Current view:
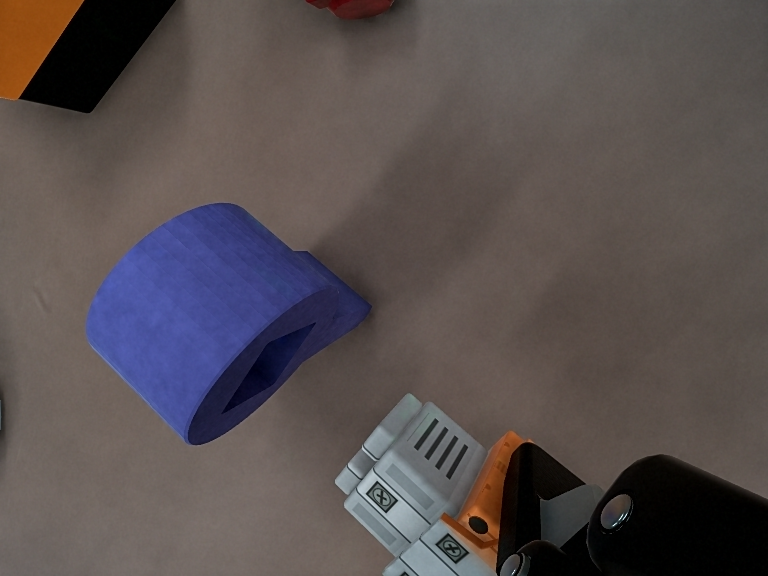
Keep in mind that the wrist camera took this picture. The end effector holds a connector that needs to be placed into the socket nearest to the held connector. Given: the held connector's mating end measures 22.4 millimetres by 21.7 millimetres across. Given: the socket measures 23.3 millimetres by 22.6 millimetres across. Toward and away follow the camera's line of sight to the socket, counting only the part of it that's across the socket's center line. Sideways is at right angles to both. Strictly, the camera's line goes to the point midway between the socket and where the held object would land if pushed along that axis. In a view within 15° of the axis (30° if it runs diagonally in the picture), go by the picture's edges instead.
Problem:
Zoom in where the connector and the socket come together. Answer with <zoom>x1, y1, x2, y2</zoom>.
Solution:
<zoom>150, 156, 570, 576</zoom>
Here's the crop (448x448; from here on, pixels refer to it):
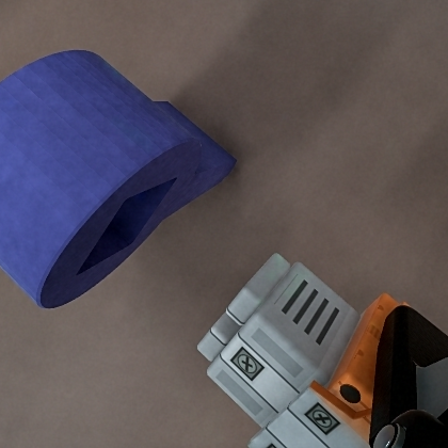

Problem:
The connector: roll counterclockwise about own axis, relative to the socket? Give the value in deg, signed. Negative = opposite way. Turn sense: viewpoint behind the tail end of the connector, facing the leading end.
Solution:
12

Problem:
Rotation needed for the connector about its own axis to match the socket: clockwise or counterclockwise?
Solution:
clockwise

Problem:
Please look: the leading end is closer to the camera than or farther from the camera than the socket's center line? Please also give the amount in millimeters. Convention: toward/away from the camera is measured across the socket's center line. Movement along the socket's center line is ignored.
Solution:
closer, 3.0 mm

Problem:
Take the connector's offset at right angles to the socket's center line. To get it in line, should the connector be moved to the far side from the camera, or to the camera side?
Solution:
To the far side from the camera, 3.0 mm.

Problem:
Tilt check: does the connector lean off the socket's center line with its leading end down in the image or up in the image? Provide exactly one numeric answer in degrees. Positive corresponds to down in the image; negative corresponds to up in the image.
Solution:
0

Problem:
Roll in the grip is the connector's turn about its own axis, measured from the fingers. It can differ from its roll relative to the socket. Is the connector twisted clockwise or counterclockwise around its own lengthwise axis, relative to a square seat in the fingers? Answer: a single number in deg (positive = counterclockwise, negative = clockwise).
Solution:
12

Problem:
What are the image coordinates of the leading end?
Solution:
(236,298)

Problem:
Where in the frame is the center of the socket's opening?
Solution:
(129,224)

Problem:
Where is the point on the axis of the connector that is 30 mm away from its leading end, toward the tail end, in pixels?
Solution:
(345,400)

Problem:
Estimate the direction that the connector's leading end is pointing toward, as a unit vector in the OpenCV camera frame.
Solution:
[-0.75, -0.63, 0.20]

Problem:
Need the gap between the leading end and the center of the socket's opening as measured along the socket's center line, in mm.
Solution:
29.5 mm

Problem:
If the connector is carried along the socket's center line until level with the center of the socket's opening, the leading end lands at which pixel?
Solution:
(138,209)
